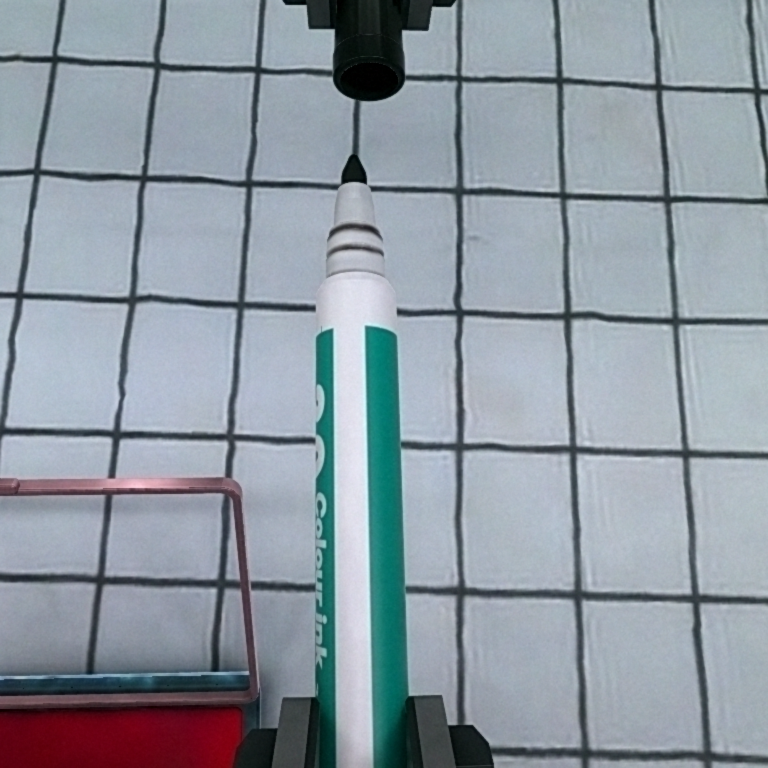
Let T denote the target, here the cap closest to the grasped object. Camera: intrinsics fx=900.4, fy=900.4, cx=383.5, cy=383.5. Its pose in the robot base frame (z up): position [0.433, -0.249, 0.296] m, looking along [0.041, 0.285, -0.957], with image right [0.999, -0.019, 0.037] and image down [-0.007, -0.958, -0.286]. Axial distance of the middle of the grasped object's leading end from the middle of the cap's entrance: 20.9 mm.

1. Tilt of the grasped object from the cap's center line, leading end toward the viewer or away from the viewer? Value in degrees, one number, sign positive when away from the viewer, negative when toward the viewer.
-1
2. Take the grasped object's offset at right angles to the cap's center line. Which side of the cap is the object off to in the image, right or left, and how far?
Left, 4 mm
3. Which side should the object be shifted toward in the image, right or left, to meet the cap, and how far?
Right, 4 mm
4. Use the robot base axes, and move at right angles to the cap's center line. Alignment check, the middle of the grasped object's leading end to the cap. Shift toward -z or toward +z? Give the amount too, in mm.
-z, 4 mm
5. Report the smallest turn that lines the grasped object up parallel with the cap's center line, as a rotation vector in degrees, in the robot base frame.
[-1, 0, 0]
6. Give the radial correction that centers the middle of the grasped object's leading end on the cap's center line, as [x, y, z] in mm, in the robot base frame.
[3.6, 0.0, -3.6]
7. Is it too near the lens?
Yes
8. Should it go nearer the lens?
No
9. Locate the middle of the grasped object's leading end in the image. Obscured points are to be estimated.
[353, 155]
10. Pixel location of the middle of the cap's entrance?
[369, 81]
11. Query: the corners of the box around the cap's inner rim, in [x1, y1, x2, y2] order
[340, 62, 398, 98]
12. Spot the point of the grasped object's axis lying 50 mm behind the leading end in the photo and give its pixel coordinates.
[357, 383]
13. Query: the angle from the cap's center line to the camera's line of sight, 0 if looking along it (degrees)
54 degrees
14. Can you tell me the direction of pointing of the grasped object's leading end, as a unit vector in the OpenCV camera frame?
[-0.02, -0.96, 0.28]
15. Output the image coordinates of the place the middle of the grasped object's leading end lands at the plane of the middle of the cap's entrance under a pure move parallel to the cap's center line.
[352, 70]
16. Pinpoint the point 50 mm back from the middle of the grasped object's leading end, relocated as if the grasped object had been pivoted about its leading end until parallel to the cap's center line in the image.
[356, 382]
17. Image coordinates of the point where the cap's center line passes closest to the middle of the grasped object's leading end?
[370, 164]
